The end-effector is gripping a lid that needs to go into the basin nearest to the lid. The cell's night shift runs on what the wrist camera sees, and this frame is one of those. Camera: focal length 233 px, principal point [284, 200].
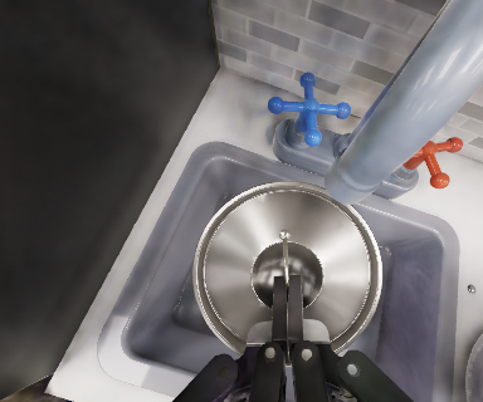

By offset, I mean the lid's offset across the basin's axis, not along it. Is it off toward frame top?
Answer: Yes

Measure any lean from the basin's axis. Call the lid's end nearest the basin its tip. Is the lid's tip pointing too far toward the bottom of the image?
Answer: No

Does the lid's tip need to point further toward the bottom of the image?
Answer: Yes

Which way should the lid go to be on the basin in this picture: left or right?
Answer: right

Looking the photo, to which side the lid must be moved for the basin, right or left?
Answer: Right

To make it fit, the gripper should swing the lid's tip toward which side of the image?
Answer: Left

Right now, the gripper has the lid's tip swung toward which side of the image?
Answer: Right
